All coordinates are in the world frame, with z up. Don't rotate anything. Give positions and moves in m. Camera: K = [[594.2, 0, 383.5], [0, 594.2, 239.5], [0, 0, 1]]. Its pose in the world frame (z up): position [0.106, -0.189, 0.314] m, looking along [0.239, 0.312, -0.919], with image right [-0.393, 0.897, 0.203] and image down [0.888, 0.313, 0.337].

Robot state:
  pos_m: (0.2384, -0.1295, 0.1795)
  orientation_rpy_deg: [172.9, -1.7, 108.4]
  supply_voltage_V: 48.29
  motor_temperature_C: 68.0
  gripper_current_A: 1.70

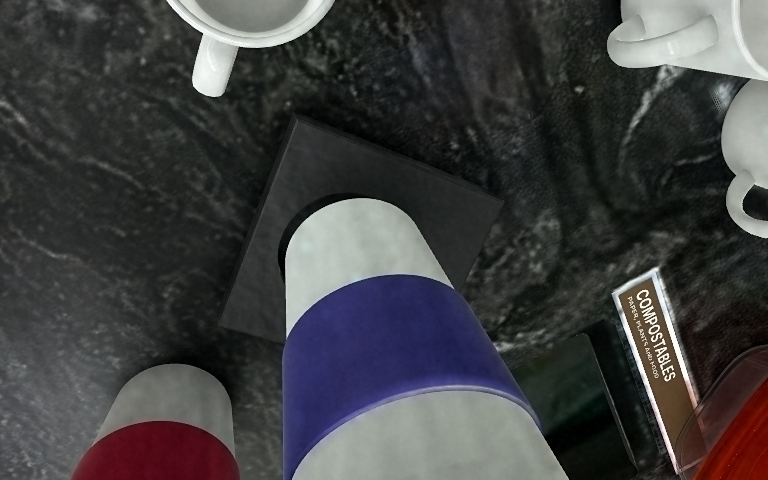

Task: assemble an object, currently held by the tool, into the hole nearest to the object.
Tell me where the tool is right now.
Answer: (0.2384, -0.1295, 0.1795)

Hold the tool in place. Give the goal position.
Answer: (0.2384, -0.1295, 0.1795)
